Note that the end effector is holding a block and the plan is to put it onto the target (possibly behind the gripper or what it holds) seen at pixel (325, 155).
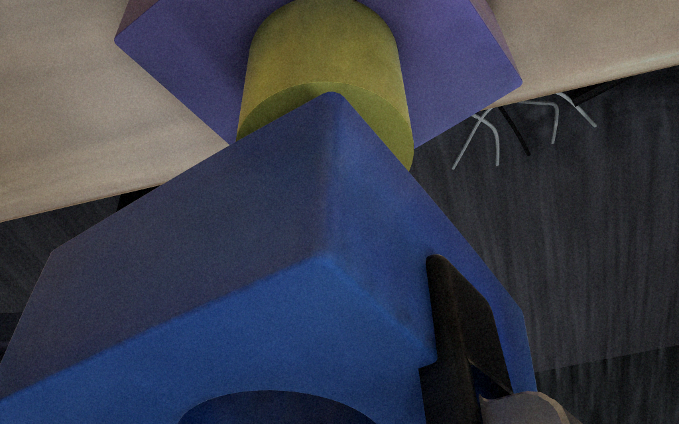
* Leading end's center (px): (296, 284)
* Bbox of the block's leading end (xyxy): [45, 80, 530, 408]
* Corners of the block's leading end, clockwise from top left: (45, 251), (335, 80), (530, 315), (272, 408)
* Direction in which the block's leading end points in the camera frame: [0.03, -0.70, 0.72]
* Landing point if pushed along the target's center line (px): (295, 228)
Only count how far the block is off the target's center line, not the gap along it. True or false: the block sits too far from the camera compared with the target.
True
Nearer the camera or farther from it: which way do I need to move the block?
Nearer the camera.
